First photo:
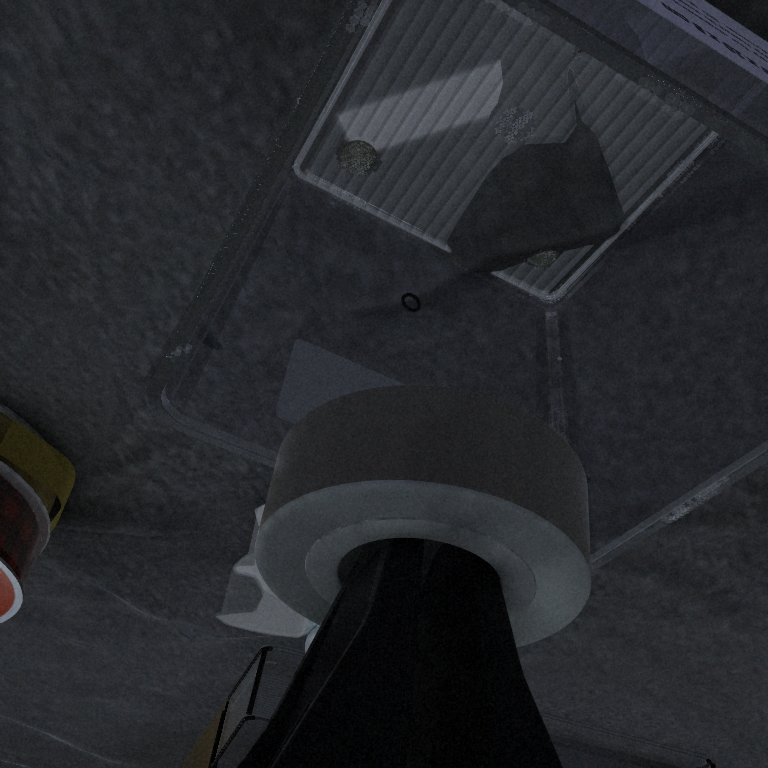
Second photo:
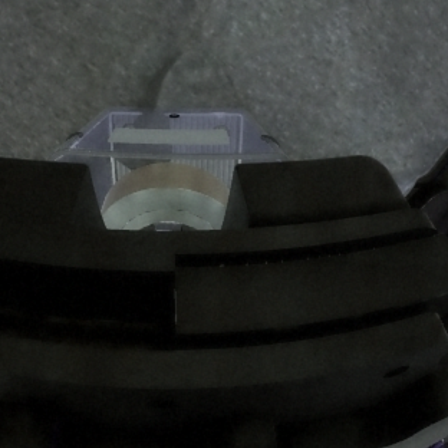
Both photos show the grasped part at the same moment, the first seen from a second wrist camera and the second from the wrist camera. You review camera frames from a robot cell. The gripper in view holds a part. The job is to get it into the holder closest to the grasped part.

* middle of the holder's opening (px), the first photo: (516, 366)
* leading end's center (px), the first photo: (429, 486)
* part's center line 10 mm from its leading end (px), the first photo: (424, 536)
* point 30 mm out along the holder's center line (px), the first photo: (517, 524)
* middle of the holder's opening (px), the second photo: (169, 251)
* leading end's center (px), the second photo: (170, 220)
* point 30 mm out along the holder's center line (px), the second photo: (166, 299)
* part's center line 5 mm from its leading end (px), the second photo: (169, 227)
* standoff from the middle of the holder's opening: 9.8 mm
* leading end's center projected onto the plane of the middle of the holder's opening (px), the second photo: (171, 206)
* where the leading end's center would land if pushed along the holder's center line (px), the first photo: (432, 442)

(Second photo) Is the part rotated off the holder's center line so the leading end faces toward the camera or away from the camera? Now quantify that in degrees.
away, 1 degree

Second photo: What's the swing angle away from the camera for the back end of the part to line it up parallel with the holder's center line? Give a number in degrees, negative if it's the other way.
1

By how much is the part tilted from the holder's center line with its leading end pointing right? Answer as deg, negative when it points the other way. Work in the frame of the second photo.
-1

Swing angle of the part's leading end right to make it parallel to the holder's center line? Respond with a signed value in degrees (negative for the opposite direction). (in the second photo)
1

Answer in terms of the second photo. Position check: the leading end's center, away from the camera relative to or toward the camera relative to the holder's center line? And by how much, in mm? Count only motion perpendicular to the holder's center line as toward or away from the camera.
toward, 25.0 mm

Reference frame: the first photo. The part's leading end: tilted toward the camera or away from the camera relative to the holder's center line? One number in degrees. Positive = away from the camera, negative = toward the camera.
0
